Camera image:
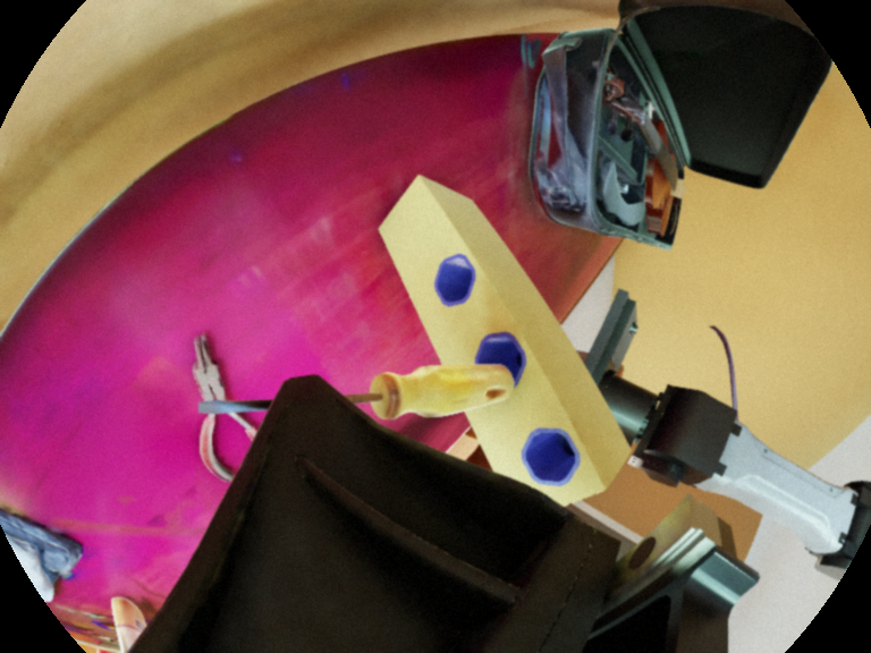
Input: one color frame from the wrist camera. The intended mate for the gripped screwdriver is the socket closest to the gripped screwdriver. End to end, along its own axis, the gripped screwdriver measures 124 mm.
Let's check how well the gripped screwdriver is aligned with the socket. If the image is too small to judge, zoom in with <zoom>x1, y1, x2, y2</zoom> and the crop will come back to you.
<zoom>350, 250, 570, 470</zoom>
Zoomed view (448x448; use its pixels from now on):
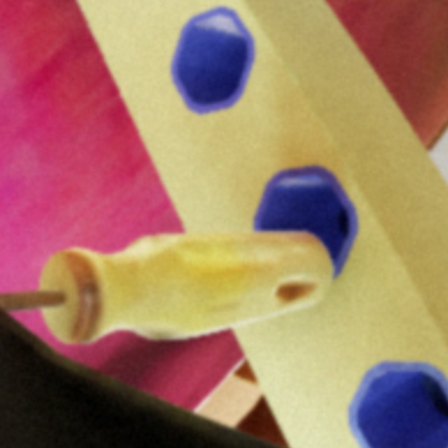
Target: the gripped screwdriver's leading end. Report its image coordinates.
[304, 268]
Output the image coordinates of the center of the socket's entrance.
[303, 225]
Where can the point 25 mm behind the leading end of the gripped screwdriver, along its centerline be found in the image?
[233, 278]
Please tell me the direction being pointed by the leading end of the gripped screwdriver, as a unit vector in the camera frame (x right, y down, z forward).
[0.72, 0.05, 0.69]
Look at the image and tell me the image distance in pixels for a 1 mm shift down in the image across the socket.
4.2
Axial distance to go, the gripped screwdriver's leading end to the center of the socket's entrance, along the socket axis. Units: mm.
5.0 mm
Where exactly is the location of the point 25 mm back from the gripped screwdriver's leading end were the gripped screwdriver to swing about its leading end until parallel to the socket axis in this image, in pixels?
[237, 280]
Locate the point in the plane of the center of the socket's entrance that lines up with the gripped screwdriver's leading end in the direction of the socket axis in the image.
[315, 266]
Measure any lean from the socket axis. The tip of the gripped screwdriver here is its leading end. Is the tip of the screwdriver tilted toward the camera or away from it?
toward
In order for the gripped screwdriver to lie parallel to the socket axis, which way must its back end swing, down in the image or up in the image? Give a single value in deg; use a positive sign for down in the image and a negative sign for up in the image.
1.3
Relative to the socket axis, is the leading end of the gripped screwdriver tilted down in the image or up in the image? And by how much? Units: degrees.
1.3 degrees down
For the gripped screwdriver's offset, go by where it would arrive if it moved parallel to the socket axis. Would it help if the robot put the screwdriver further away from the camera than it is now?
Yes
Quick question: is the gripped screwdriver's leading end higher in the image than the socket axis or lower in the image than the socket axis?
lower
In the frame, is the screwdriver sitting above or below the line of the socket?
Below
